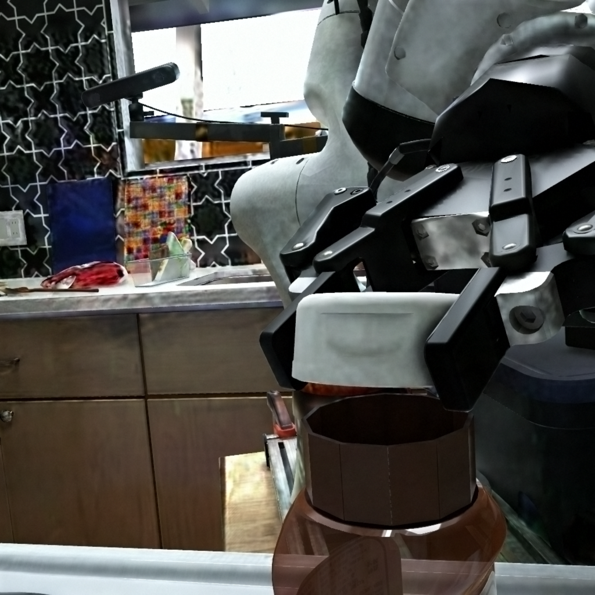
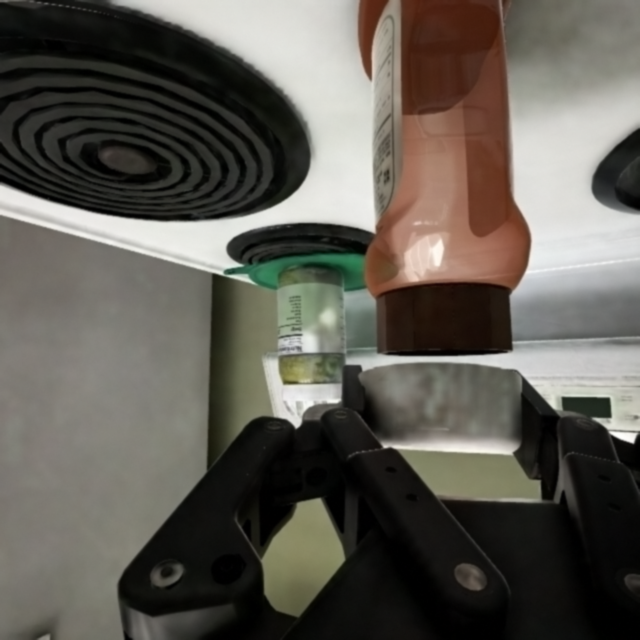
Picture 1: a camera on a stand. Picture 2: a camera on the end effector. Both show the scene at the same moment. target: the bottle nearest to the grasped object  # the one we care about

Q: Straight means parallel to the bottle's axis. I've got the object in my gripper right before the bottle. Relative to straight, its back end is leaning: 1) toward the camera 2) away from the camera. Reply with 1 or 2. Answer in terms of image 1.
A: 2

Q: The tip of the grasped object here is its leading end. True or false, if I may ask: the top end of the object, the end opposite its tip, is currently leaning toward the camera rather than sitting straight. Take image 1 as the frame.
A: False

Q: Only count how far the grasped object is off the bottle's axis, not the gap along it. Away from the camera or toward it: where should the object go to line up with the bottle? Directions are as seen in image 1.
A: Toward it

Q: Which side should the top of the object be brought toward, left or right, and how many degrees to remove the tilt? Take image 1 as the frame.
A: Left, 3°
